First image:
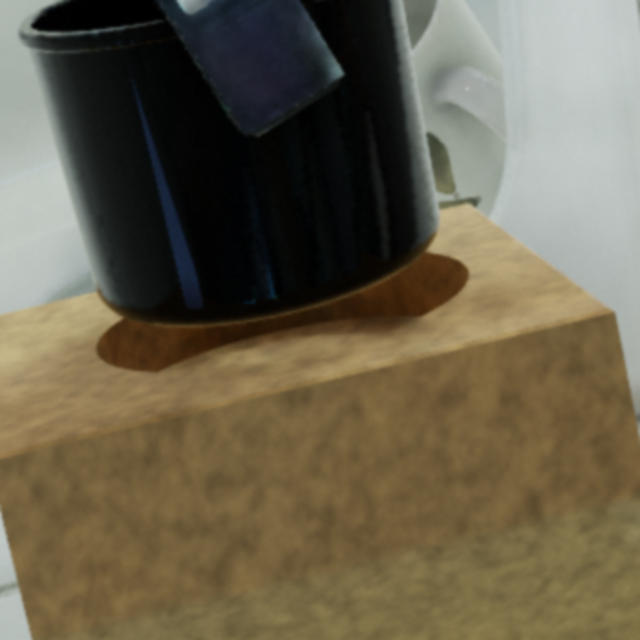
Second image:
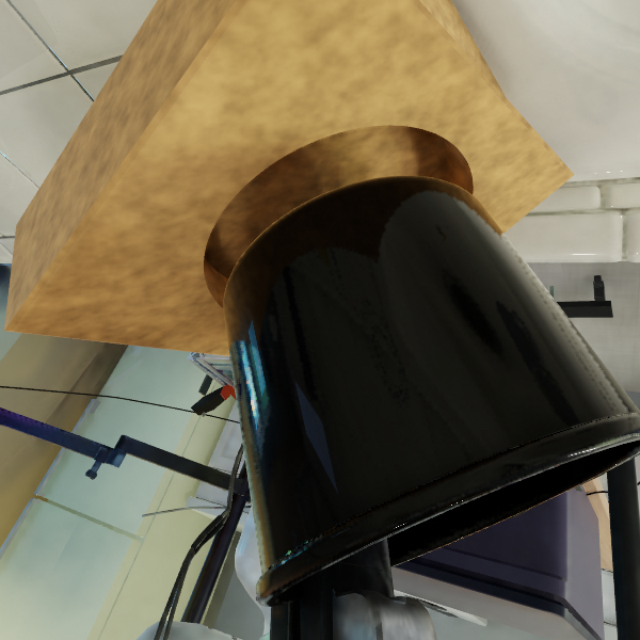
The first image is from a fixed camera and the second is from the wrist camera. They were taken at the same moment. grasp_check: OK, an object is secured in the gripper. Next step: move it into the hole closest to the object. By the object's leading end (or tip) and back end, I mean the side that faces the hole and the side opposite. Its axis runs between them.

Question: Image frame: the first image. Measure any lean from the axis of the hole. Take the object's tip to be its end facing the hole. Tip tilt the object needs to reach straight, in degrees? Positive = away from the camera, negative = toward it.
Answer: -3°
